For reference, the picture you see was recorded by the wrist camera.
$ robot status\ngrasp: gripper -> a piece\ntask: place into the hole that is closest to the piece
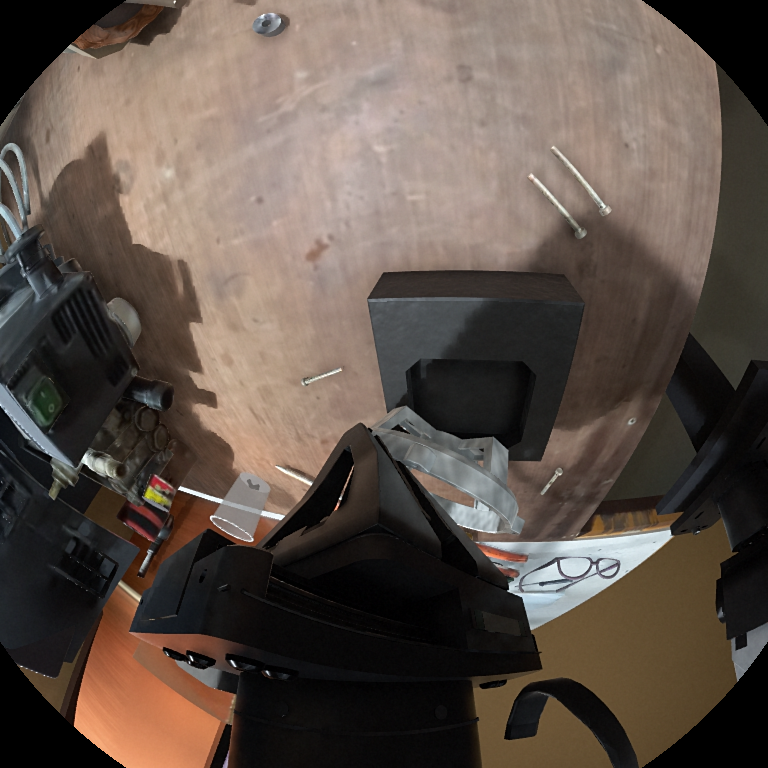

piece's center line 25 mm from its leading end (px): (428, 489)
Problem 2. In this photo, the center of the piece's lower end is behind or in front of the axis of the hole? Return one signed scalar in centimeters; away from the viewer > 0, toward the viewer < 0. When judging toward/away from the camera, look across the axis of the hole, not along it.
0.3
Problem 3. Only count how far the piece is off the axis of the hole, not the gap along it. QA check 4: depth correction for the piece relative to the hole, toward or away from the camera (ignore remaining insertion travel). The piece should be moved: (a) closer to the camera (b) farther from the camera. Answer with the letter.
a
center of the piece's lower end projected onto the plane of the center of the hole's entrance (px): (452, 413)
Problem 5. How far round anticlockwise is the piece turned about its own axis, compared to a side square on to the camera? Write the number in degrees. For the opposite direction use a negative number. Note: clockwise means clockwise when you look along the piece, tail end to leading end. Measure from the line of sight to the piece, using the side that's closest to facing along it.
11
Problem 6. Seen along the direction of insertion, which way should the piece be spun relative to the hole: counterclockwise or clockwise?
It should be spun counterclockwise.
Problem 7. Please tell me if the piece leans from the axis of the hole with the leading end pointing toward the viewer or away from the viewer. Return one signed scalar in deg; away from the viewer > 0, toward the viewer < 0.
-16
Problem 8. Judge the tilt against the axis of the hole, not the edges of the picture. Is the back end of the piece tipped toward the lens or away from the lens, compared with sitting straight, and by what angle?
Away from the lens, 16°
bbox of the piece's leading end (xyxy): [389, 399, 512, 483]
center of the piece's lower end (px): (449, 447)
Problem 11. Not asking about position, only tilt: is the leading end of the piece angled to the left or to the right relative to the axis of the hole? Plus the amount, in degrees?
right, 19 deg
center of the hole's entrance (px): (469, 409)
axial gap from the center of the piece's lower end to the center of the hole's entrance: 2.5 cm
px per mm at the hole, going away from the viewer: 1.3
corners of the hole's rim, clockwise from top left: (403, 358), (539, 362), (518, 450), (413, 445)
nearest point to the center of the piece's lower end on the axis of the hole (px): (468, 443)
